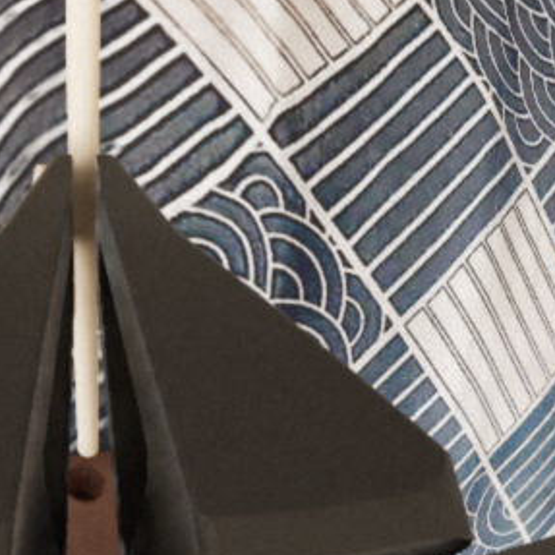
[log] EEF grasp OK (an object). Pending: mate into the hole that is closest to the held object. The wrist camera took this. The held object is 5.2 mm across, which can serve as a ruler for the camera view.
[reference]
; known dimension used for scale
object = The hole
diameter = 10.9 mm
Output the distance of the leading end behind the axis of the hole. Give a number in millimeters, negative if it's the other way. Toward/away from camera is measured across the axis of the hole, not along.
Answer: 7
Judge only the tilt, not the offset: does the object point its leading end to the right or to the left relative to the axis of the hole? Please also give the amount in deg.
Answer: 9° right
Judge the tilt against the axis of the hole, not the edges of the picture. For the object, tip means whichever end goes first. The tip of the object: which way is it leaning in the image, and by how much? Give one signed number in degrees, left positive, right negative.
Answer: -9°
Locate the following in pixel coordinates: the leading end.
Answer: [88, 450]
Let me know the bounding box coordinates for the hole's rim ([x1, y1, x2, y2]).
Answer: [63, 465, 105, 501]
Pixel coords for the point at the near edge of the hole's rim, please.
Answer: [80, 500]
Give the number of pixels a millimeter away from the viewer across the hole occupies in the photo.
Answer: 3.3
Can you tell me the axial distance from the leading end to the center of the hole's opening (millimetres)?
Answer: 5
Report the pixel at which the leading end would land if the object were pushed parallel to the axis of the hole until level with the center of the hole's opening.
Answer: [85, 460]
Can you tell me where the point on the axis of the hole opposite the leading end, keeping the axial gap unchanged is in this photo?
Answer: [87, 473]
